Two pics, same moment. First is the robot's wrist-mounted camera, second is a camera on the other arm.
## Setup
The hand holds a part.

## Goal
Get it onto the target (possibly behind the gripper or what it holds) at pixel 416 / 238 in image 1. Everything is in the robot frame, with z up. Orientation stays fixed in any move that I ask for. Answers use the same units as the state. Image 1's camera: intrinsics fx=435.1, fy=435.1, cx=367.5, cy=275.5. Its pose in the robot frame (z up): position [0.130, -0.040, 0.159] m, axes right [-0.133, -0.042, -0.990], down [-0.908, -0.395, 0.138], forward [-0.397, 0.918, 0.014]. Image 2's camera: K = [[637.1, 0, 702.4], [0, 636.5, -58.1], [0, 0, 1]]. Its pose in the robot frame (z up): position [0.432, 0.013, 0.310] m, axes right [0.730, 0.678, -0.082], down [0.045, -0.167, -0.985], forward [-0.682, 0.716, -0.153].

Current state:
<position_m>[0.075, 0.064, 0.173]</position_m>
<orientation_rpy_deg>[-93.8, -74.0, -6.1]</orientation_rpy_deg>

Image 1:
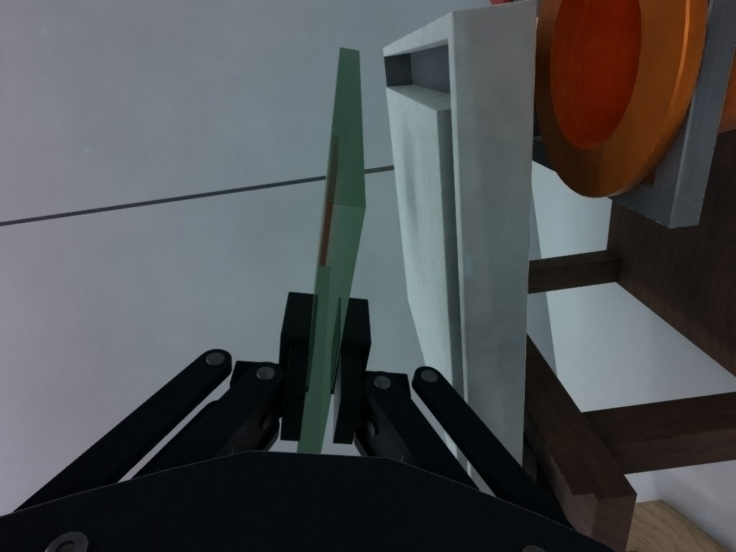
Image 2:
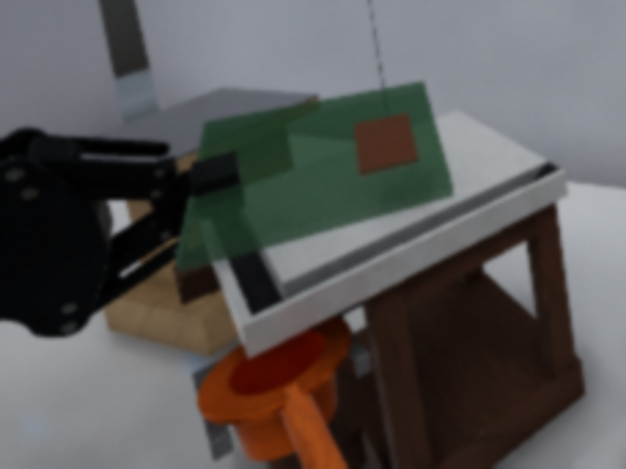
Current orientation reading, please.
[-93.8, -74.0, -6.1]
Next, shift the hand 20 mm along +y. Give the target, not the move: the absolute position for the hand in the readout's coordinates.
[0.075, 0.084, 0.173]
